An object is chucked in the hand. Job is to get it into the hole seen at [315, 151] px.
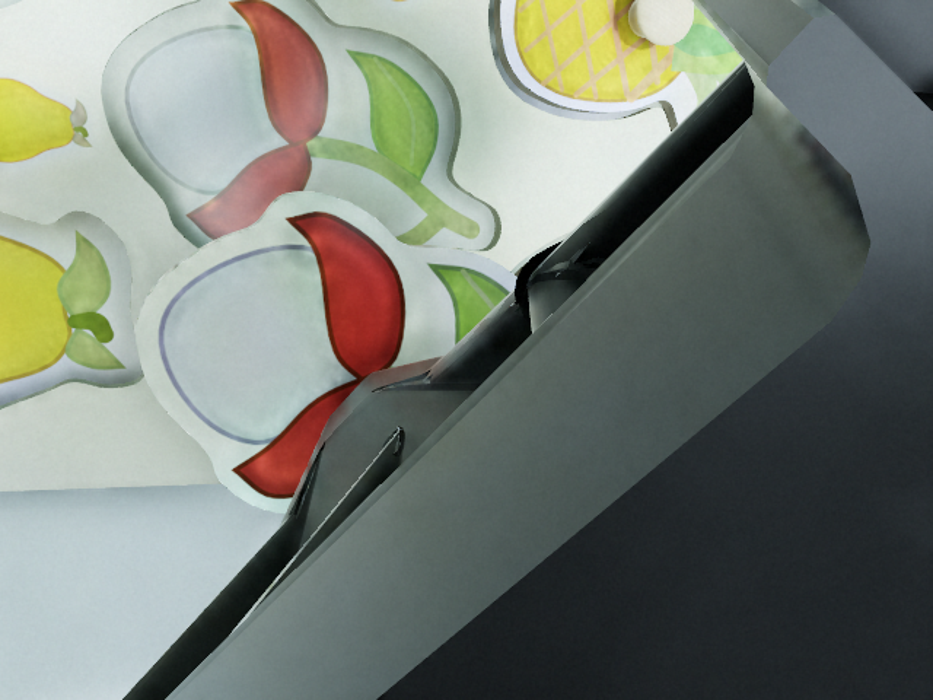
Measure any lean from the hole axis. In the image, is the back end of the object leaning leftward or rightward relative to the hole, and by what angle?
Leftward, 4.5°

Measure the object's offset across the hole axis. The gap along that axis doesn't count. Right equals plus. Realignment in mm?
-1.5 mm

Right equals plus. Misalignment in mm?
1.5 mm

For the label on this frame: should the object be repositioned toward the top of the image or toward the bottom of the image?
Top

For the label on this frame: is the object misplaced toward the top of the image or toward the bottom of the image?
Bottom

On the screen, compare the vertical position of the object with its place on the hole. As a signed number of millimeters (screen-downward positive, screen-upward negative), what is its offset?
+37.7 mm
